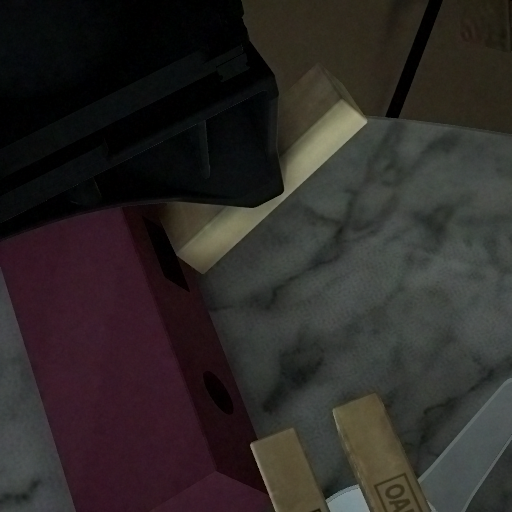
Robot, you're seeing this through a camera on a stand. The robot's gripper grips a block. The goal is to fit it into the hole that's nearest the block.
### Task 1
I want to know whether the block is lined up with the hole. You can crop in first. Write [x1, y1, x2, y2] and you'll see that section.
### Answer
[100, 50, 410, 360]
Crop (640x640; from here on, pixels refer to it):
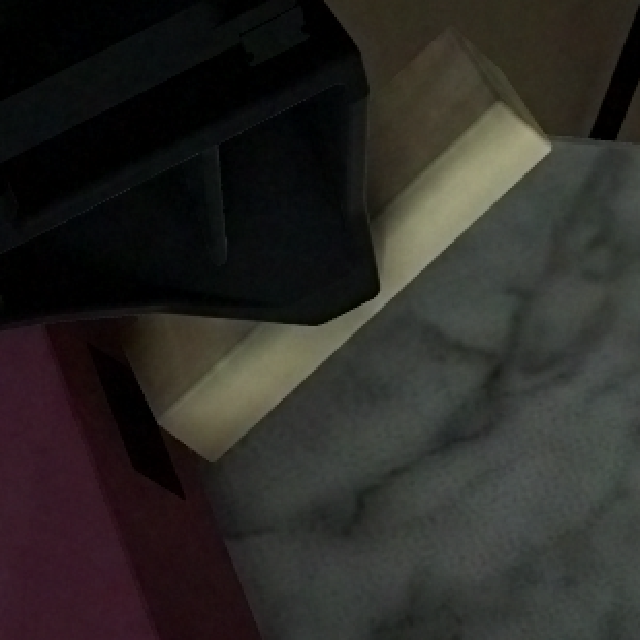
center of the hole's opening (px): [136, 421]
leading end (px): [163, 401]
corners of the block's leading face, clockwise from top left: [115, 337], [172, 379], [213, 466], [155, 425]
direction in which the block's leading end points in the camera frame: [-0.72, 0.66, 0.22]
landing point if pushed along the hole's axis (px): [135, 420]
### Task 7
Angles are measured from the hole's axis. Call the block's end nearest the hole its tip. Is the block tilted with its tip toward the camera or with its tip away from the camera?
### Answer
It's tilted 3.3° with its tip toward the camera.
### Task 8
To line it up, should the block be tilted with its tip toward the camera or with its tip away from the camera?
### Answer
Tilt it 3.3° with its tip away from the camera.
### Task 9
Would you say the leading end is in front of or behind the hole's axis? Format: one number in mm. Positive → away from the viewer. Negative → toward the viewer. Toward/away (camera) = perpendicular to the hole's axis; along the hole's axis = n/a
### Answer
-0.2
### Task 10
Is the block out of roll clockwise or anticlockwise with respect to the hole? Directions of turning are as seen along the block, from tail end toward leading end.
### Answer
clockwise
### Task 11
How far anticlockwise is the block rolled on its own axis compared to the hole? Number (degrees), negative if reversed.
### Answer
-14.9
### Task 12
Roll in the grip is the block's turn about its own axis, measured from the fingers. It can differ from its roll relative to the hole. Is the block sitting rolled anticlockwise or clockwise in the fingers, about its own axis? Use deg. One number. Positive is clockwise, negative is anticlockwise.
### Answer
13.5
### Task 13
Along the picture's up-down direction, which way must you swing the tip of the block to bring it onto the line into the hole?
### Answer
Upward
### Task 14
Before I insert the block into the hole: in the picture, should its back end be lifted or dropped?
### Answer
Dropped
